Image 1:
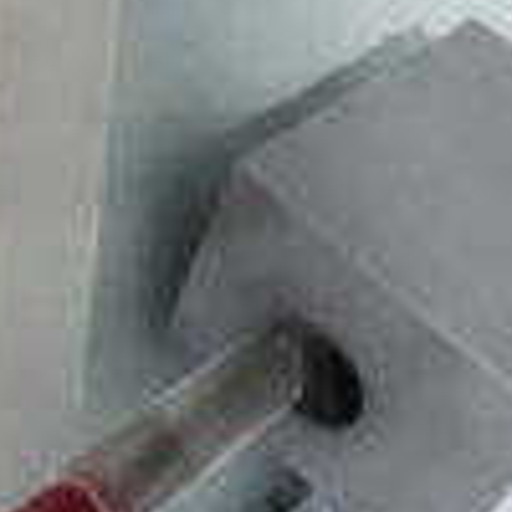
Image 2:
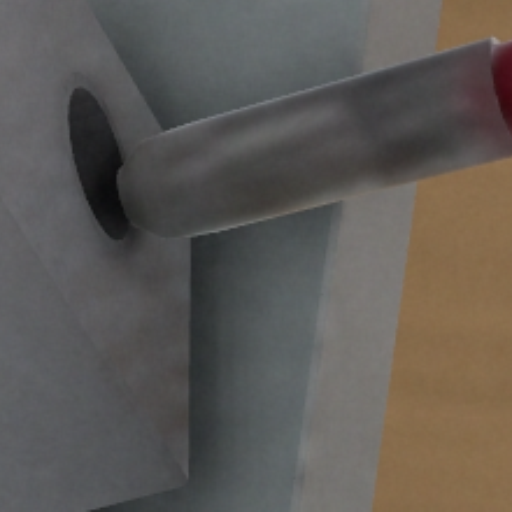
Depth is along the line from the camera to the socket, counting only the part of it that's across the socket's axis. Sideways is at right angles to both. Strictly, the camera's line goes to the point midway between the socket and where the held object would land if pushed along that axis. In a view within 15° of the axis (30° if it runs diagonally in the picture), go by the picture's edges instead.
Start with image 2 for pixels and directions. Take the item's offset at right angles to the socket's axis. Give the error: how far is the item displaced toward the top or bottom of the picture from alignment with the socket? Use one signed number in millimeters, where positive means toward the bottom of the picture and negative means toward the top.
+4.0 mm

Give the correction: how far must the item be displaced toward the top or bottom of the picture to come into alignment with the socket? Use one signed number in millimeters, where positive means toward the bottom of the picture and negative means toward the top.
-4.0 mm

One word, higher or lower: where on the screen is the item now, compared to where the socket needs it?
lower

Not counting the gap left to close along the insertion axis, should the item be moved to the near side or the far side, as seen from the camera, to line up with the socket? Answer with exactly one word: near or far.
near
